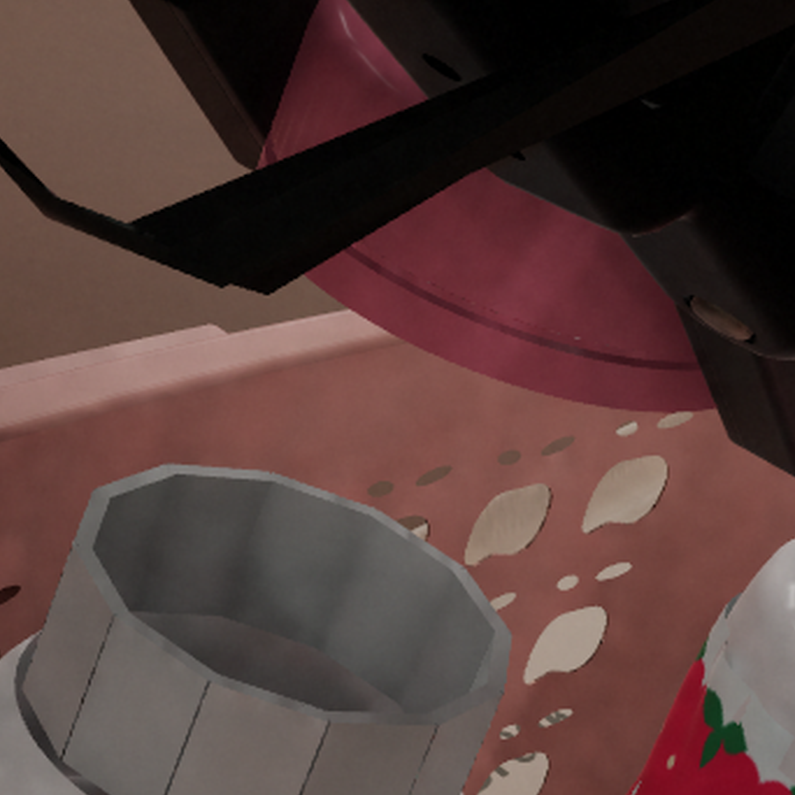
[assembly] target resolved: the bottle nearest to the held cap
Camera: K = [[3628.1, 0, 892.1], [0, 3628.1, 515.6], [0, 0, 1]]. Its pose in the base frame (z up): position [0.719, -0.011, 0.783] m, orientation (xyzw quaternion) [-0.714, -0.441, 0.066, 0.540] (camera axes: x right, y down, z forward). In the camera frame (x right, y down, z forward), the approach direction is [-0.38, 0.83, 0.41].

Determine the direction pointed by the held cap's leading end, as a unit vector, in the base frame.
[0.02, 0.00, -1.00]

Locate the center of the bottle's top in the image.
(298, 588)

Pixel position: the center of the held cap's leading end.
(514, 270)

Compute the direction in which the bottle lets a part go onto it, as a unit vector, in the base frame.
[0.00, 0.00, -1.00]

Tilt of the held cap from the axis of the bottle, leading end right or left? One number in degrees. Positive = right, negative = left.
1

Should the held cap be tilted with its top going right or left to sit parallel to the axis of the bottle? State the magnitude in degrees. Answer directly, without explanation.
1° right

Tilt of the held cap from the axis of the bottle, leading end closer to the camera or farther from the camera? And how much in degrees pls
1° closer

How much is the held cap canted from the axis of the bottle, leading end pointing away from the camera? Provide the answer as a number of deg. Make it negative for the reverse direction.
-1

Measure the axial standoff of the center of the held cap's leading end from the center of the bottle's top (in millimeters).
28.3

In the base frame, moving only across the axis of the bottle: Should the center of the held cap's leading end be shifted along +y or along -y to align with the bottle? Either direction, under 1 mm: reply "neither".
-y

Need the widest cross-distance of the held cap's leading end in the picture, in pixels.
548

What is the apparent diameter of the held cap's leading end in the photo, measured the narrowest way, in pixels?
204

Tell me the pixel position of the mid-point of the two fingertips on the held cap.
(598, 212)

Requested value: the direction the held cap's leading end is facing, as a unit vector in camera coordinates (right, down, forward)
[-0.37, 0.84, 0.39]

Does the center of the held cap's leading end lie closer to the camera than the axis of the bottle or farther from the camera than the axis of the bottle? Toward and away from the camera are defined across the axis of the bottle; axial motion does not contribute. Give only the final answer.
farther

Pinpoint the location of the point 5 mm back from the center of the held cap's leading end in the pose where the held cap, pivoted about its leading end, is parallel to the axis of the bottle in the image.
(537, 211)

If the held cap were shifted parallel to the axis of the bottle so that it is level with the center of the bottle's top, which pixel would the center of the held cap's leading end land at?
(389, 585)

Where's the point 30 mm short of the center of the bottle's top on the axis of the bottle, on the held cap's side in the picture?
(429, 246)
